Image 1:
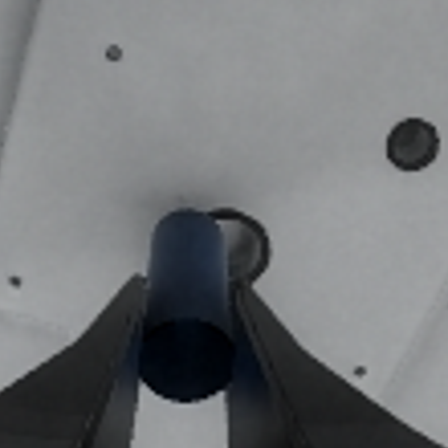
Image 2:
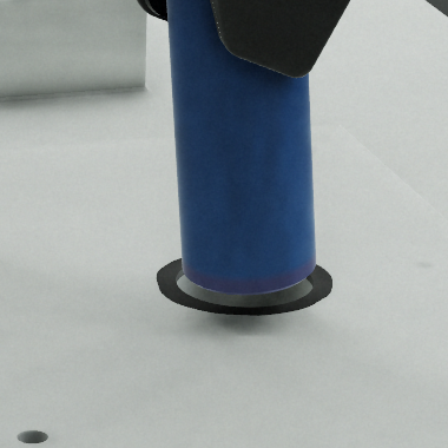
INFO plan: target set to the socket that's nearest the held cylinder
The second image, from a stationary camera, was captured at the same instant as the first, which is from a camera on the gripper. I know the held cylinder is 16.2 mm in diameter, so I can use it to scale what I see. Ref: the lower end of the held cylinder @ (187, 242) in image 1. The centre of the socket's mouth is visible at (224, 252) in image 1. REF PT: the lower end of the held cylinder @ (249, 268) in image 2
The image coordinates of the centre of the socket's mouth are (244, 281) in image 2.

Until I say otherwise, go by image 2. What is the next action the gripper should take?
Swing the held cylinder's tail end 4 degrees to the right and 3 degrees further from the camera, pivoting on its leading end. Move the held cylinder 0.5 mm to the left and 10.2 mm further from the camera. Then guide it straight in.
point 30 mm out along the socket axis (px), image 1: (230, 326)
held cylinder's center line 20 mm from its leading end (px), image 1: (187, 282)
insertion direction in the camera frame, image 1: [0.06, -0.34, 0.94]
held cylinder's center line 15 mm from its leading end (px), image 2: (243, 153)
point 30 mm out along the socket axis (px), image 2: (252, 51)
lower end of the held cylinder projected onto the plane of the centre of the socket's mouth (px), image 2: (248, 312)
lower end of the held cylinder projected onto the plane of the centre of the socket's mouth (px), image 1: (187, 230)

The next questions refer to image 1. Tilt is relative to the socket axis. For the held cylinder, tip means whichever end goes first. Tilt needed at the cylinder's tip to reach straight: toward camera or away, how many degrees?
Toward, 5°

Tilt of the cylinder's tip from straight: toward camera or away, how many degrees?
Away, 5°

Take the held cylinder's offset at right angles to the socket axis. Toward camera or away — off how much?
6.2 mm toward the camera.
